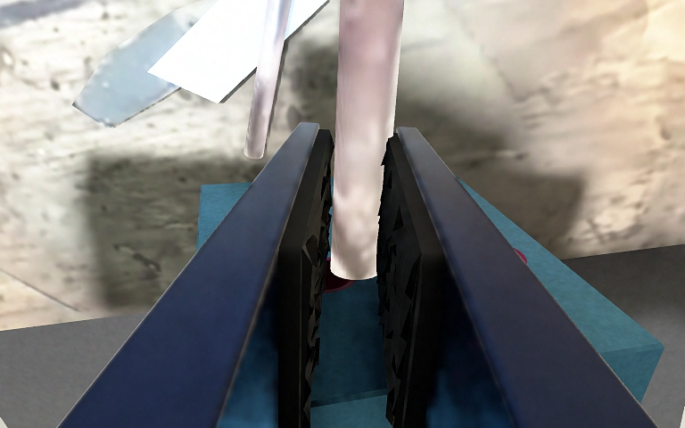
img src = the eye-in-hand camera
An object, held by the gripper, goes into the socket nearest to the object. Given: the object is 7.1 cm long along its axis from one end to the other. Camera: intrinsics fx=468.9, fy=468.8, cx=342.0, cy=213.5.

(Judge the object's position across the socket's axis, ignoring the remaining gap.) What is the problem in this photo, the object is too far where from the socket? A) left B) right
B

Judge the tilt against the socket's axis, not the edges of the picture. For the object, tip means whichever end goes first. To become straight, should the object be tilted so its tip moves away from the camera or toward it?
It should be tilted so its tip moves away from the camera.

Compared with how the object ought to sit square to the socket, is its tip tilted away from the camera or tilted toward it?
Toward it

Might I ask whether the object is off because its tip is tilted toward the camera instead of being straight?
Yes

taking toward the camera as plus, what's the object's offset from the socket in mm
+0.9 mm
